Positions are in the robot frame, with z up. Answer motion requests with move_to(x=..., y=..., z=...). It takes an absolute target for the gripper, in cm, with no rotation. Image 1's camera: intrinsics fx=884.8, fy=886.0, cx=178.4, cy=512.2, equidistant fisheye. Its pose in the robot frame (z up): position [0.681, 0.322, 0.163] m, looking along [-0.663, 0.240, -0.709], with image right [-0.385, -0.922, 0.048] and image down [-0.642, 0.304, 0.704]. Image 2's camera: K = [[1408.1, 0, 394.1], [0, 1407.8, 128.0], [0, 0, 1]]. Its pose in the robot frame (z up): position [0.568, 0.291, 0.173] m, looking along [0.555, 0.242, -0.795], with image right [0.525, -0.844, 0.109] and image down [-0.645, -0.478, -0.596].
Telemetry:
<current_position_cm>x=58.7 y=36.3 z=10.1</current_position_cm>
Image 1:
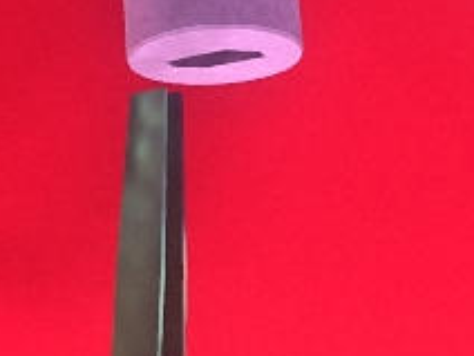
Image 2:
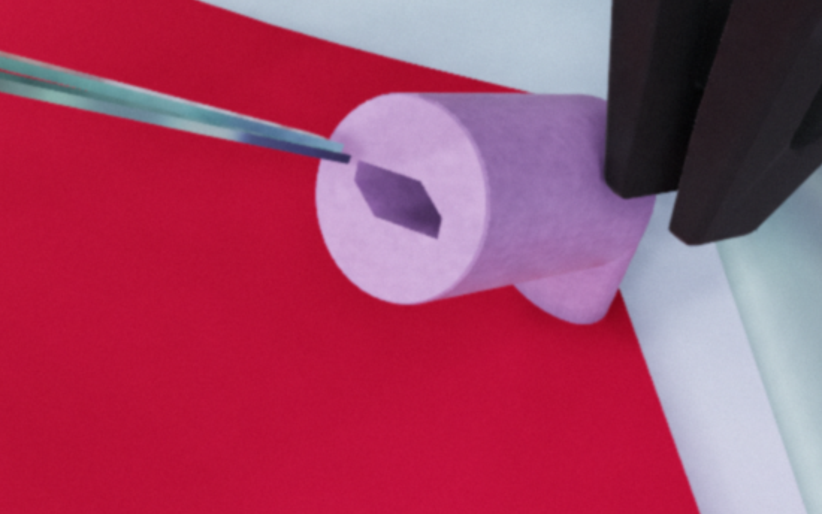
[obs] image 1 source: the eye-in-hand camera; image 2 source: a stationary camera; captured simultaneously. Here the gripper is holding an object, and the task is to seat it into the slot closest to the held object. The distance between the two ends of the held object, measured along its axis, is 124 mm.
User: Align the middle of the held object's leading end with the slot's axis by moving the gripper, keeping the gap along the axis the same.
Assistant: move_to(x=58.4, y=35.6, z=10.1)
